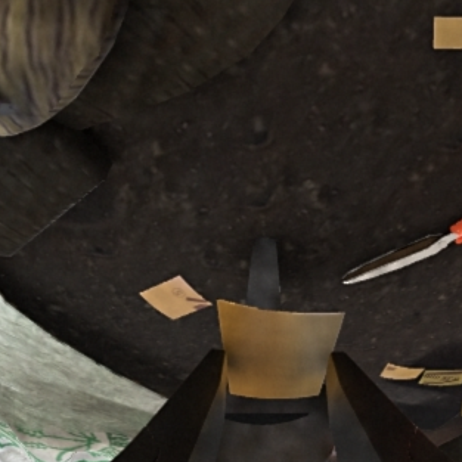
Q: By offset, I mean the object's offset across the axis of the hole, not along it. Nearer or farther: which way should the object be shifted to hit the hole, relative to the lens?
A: Nearer
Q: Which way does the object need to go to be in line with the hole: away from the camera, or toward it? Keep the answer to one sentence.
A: It needs to go toward the camera.
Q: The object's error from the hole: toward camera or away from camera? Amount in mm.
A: Away from camera, 3.6 mm.
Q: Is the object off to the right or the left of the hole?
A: It's off to the right.
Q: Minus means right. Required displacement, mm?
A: 4.5 mm
